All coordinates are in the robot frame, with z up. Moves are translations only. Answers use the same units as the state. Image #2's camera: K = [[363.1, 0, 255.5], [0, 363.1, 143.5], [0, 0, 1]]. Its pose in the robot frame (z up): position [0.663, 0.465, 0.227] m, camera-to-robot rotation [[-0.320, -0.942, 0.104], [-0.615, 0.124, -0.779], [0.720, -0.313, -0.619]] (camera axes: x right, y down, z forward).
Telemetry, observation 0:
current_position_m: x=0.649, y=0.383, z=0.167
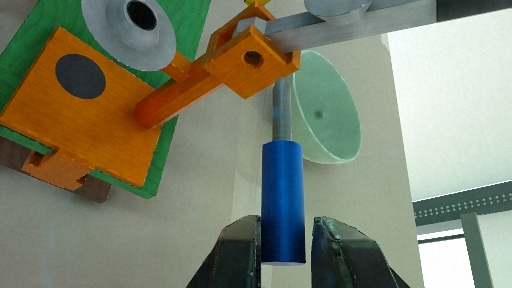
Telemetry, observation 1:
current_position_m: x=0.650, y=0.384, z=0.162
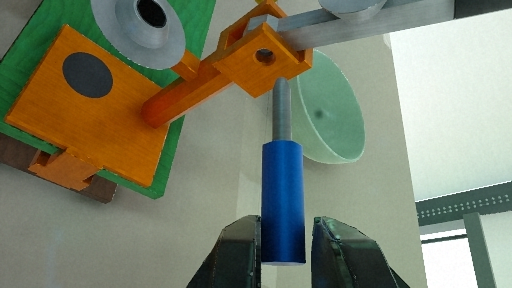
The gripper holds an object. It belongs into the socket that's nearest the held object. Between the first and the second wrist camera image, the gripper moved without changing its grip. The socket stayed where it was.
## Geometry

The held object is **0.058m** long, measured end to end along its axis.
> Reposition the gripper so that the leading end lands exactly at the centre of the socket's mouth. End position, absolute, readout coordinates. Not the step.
x=0.661, y=0.381, z=0.157
